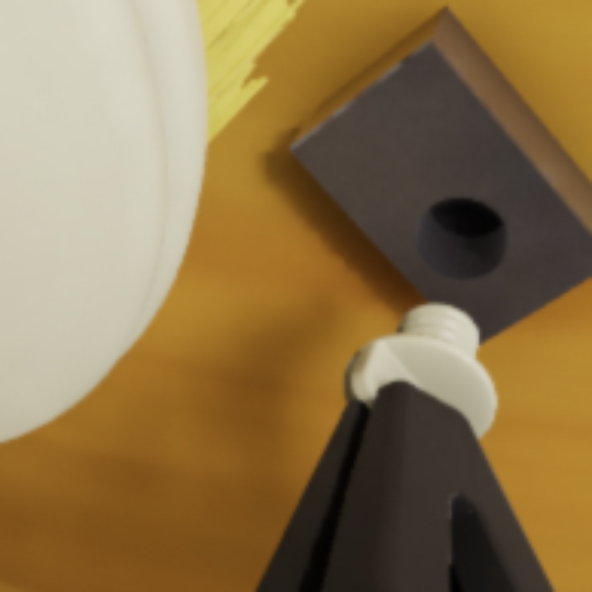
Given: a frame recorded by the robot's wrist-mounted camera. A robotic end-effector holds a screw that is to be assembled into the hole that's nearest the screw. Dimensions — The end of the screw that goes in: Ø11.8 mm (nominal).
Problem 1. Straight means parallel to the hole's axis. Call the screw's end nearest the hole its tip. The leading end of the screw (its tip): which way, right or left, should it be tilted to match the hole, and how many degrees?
Left, 4°
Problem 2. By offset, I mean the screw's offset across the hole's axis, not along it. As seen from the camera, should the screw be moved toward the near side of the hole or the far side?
near
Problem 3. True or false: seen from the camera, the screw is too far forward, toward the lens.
False
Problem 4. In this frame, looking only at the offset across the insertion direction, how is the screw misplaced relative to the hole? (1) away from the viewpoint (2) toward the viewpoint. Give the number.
1
